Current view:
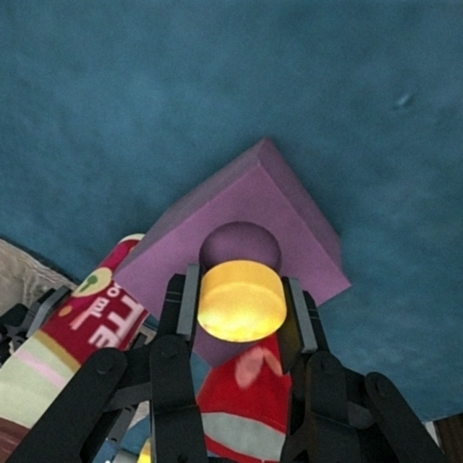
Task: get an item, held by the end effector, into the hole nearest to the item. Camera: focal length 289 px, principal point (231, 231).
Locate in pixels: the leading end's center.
(241, 287)

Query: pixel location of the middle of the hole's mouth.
(240, 260)

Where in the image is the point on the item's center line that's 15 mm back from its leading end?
(242, 314)

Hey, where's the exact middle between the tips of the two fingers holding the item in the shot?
(239, 292)

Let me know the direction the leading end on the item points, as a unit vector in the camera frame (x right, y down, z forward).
[-0.01, -0.60, 0.80]

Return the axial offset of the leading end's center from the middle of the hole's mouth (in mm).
19 mm

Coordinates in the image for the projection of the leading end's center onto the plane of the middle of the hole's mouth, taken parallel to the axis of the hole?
(239, 266)

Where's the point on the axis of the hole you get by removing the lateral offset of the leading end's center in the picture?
(242, 280)

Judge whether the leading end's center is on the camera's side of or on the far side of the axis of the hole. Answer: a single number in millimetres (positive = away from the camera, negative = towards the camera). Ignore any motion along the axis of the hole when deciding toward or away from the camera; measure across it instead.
4

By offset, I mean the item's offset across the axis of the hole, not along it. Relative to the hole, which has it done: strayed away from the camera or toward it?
away

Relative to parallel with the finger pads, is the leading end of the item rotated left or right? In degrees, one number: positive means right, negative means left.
0

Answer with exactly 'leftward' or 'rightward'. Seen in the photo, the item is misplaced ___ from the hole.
leftward

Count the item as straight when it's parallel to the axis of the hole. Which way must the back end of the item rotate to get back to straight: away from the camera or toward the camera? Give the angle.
Toward the camera, 14°
